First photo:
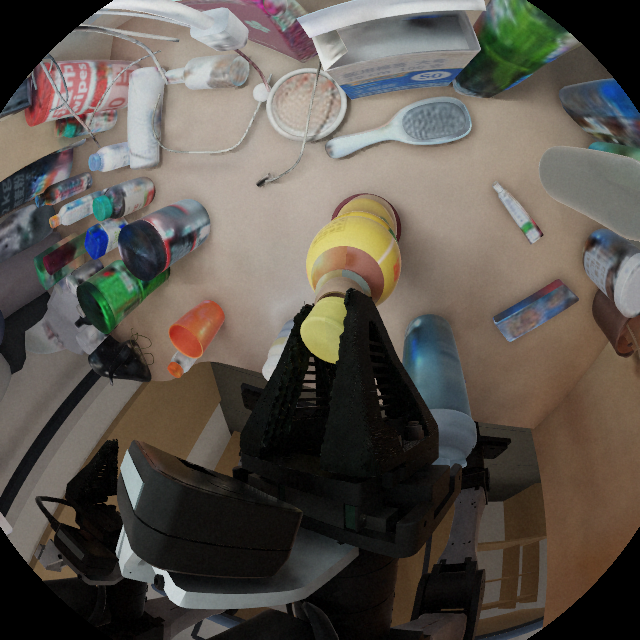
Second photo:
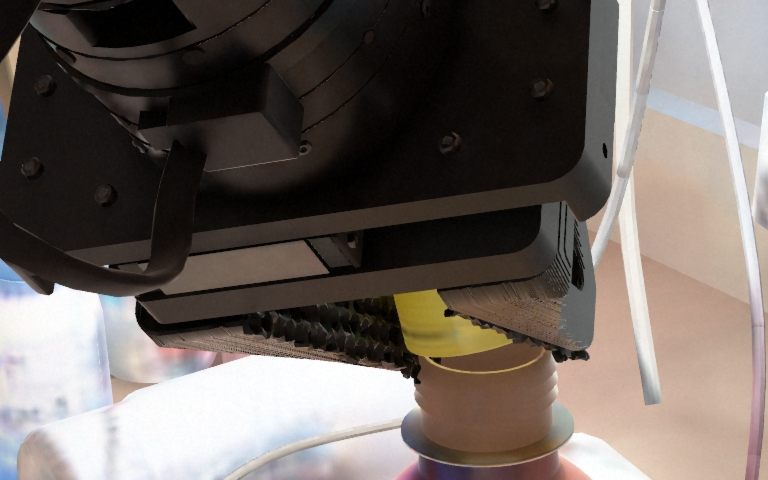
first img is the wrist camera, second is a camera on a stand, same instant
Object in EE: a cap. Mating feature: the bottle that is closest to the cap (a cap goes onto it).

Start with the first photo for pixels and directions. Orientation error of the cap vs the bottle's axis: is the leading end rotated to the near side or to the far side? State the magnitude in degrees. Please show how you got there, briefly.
Leading end at (340, 321)
10 mm back along its center line: (332, 333)
If it were straight, that would be at (337, 333)
The difference has a component of 2.3 px to the far side
At about 1.59 px/mm, that's 2.3 / 1.59 = 1.4 mm
Its tail end leans asin(1.4 / 10) = 8° that way, so its leading end points to the near side
Final answer: 8 degrees to the near side
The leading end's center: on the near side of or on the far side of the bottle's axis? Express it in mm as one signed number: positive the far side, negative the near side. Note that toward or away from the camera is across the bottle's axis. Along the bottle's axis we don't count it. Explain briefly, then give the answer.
The first photo: leading end at (340, 321), bottle at (337, 311)
The second photo: leading end at (485, 325), bottle at (484, 347)
Let g be the gap along the axis, d the offset away from the first photo's camera, and s the offset to the right in the first photo
s ≈ 3.3 mm
In the first photo it looks 4.3 mm out along the axis: 0.58 g + 0.82 d - 0.02 s = 4.3
In the second photo it looks 4.0 mm out along the axis: 0.92 g - 0.18 d - 0.36 s = 4.0
Solving: g = 5.9 mm, d = 1.2 mm
Final answer: +1.2
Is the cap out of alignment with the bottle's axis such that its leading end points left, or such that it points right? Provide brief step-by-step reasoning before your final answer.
Leading end at (340, 321)
10 mm back along its center line: (332, 333)
If it were straight, that would be at (337, 333)
The difference has a component of 3.9 px left
At about 2.07 px/mm, that's 3.9 / 2.07 = 1.9 mm
Its tail end leans asin(1.9 / 10) = 11° that way, so its leading end points right
Final answer: right
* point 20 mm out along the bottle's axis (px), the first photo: (329, 334)
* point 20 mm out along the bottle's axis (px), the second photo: (480, 248)
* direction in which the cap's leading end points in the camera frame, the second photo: [0.26, 0.93, 0.25]
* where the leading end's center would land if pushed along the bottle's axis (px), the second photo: (487, 355)
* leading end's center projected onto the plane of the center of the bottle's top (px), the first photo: (342, 314)
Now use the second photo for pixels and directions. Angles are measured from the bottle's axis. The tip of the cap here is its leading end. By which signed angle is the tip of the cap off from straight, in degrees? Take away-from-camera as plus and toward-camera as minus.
-6°
